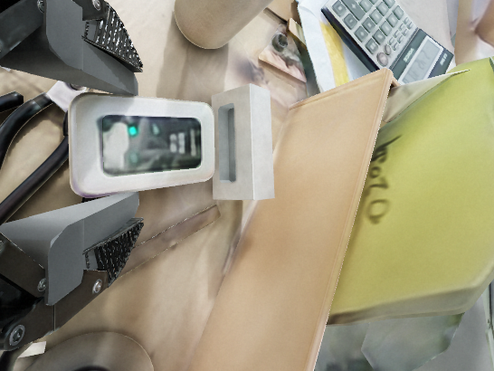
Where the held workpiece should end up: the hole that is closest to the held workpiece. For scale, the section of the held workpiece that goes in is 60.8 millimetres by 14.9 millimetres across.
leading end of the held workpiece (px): x=210, y=141
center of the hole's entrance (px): x=226, y=142
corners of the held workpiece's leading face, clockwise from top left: x=205, y=110, x=215, y=109, x=216, y=173, x=206, y=172
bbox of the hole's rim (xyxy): [218, 102, 236, 183]
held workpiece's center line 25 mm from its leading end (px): x=182, y=142
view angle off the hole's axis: 44°
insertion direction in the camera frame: [0.65, 0.08, 0.76]
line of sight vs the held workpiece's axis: 56°
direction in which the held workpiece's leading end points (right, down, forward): [0.75, -0.03, 0.66]
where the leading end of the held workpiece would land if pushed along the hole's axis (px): x=220, y=142
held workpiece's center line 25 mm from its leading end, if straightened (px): x=185, y=138
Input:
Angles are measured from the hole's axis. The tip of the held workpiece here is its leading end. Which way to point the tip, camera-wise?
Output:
Away from the camera.
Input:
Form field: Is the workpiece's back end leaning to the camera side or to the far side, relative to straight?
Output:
The back end leans 8° to the far side.
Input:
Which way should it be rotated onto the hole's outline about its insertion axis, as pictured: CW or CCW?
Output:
CCW
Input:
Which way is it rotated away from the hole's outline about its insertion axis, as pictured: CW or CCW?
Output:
CW
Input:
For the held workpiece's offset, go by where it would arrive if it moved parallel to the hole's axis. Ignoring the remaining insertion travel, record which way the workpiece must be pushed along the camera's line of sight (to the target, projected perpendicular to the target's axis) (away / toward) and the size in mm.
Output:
Toward, 7.7 mm
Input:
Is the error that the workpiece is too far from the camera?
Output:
Yes
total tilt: 10°
